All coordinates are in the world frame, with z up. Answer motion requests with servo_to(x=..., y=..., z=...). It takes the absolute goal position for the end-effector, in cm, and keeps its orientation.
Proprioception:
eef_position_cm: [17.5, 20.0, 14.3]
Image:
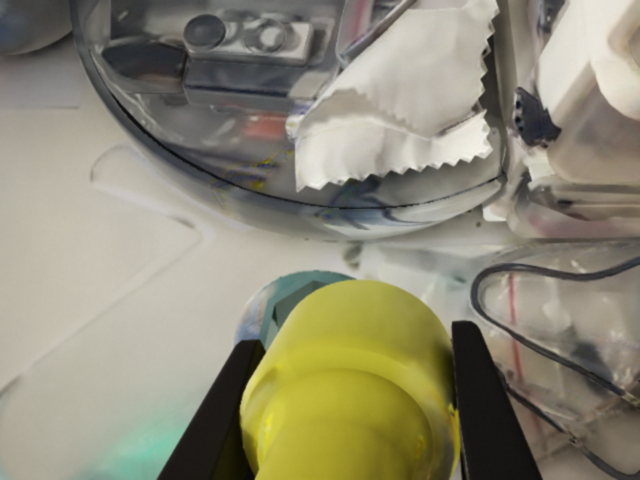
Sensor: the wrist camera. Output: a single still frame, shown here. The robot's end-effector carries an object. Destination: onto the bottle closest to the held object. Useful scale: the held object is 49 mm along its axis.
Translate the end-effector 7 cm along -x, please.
servo_to(x=10.5, y=20.0, z=14.3)
